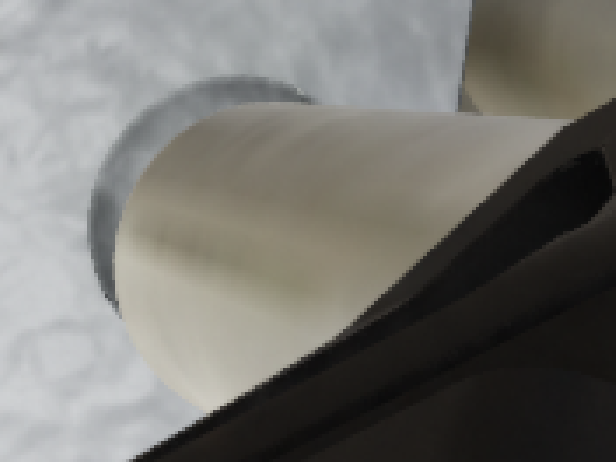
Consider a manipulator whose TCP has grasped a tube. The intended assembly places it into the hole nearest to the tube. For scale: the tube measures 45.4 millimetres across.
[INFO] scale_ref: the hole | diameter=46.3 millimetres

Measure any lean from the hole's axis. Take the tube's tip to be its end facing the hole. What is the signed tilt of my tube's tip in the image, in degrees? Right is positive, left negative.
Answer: -5°
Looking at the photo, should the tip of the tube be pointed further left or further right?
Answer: It should be pointed further right.
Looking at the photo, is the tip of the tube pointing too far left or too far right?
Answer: It's pointing too far left.
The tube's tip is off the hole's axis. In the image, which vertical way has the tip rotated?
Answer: Down
